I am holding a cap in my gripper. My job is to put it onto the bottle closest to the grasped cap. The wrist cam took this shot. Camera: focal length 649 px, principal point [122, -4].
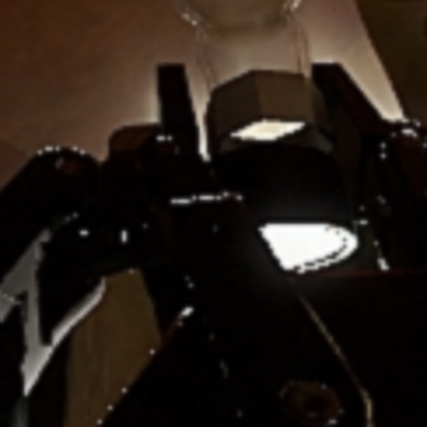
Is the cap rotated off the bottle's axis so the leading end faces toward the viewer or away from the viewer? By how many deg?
9.0° toward
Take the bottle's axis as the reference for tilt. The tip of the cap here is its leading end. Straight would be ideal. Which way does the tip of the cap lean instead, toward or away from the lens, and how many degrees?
Toward the lens, 9.0°
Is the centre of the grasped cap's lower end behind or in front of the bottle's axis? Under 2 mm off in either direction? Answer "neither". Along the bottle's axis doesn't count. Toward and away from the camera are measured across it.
neither
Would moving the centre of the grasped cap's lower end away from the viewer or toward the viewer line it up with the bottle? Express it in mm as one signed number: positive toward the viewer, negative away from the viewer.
0.4
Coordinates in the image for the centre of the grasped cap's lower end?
[260, 176]
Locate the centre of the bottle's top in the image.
[272, 155]
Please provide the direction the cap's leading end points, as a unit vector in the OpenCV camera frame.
[-0.03, -0.78, 0.63]
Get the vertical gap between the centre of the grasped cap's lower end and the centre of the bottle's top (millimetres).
4.8
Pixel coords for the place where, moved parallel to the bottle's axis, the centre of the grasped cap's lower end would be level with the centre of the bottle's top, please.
[257, 157]
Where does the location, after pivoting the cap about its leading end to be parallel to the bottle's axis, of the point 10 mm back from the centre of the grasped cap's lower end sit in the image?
[267, 216]
